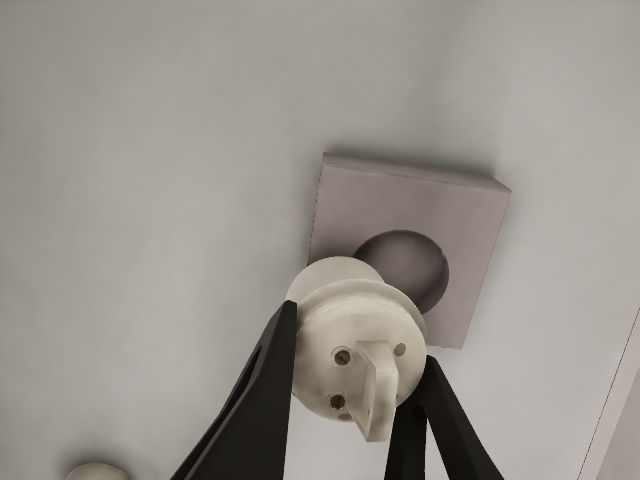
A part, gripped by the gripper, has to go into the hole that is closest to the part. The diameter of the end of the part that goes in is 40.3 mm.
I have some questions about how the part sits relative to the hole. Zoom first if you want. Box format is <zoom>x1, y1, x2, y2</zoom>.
<zoom>180, 130, 530, 480</zoom>
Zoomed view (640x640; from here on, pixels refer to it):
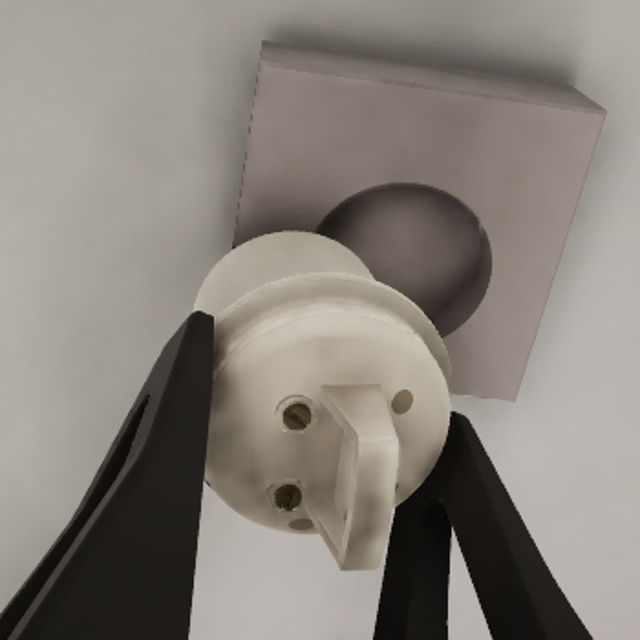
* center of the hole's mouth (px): (397, 270)
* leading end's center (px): (286, 317)
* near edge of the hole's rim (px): (386, 183)
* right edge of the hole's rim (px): (492, 256)
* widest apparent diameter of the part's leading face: 188 px
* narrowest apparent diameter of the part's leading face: 165 px
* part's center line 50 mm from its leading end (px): (340, 470)
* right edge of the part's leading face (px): (377, 296)
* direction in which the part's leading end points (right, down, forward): [-0.13, -0.34, 0.93]
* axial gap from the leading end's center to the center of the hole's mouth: 9.5 mm
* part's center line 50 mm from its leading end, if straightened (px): (289, 482)
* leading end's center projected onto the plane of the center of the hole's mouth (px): (285, 295)
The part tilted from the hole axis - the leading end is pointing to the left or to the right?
left
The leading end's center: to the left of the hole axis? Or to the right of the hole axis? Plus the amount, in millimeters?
left, 25.2 mm
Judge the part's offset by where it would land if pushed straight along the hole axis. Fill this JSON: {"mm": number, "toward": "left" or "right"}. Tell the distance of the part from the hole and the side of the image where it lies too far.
{"mm": 25.2, "toward": "left"}
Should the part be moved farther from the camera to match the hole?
No
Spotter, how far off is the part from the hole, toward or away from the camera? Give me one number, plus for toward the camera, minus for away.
-2.2 mm
